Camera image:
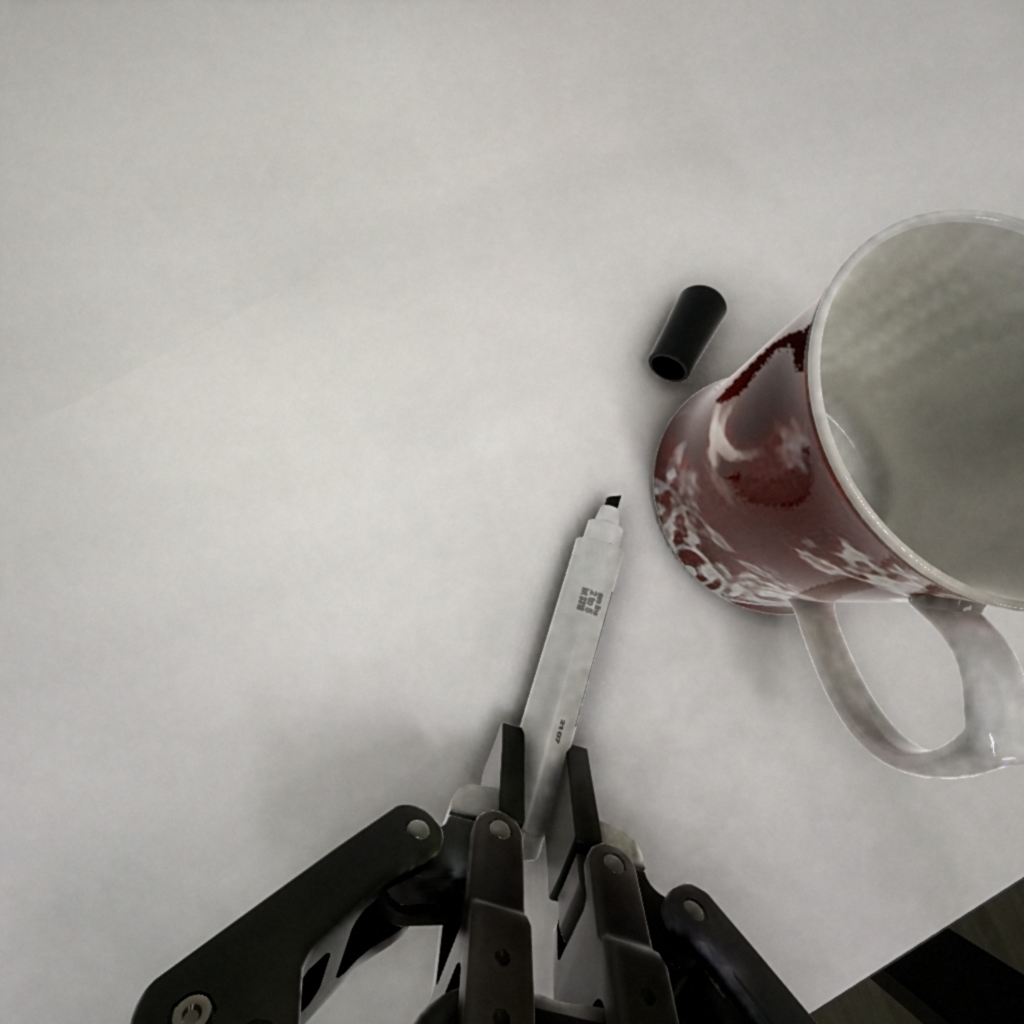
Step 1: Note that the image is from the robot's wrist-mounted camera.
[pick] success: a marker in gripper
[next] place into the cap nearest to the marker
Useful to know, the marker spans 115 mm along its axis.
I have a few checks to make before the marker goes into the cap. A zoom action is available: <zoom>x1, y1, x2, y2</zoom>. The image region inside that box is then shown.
<zoom>480, 320, 830, 670</zoom>
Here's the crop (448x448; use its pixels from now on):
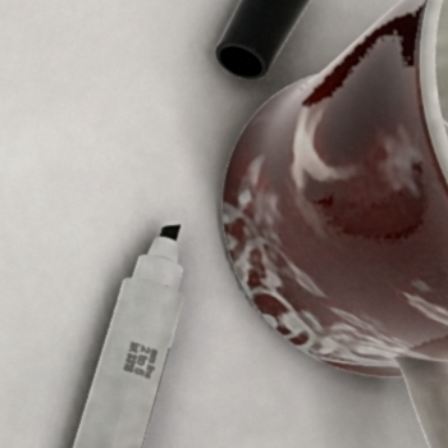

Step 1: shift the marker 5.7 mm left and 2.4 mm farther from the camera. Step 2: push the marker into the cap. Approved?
Not yet. Swing the marker's tail end 12.1 deg left, pivoting on its leading end. Then make that move, and push it straight in.

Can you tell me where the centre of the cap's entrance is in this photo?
(240, 61)

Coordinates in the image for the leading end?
(174, 223)

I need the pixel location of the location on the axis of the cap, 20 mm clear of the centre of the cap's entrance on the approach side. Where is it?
(210, 115)

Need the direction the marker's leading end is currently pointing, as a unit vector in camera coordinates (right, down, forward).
[0.31, -0.92, 0.25]

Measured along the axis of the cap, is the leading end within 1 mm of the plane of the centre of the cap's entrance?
no

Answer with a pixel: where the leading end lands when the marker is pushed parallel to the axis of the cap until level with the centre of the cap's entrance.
(260, 65)
